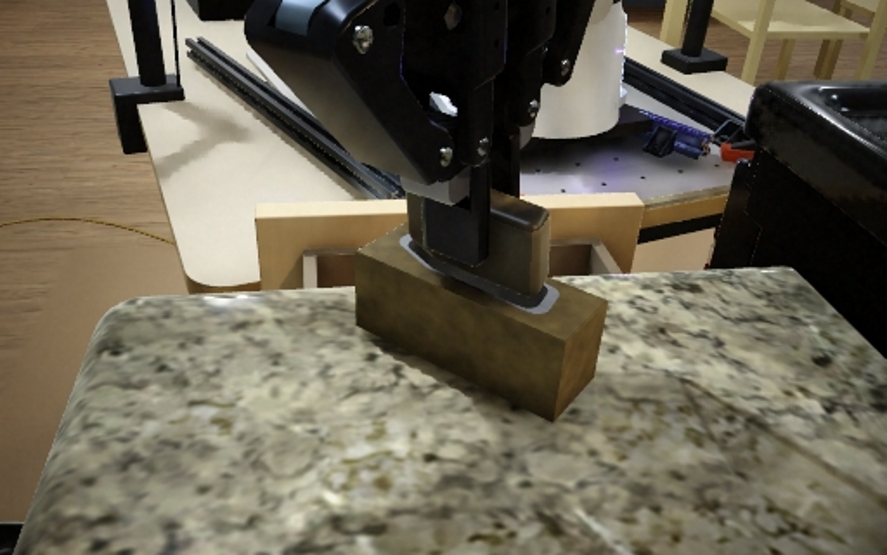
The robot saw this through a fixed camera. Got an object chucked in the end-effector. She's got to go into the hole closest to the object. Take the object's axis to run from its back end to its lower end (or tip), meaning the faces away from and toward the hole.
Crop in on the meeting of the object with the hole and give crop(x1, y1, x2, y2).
crop(350, 140, 650, 440)
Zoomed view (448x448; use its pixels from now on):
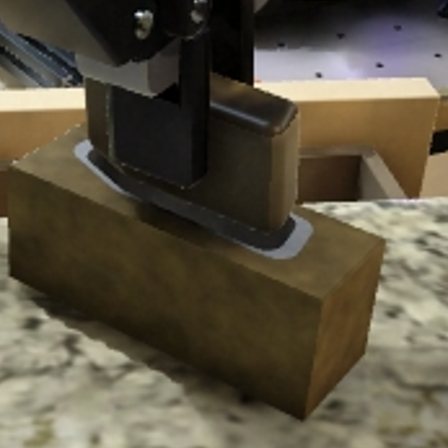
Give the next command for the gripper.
Tilt the object's back end 4° right and 6° farther from the camera, pivoting on its lower end. Then slide it straight in.
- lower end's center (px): (183, 183)
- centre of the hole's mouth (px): (181, 194)
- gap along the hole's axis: 3.0 mm
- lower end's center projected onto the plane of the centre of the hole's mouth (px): (182, 195)
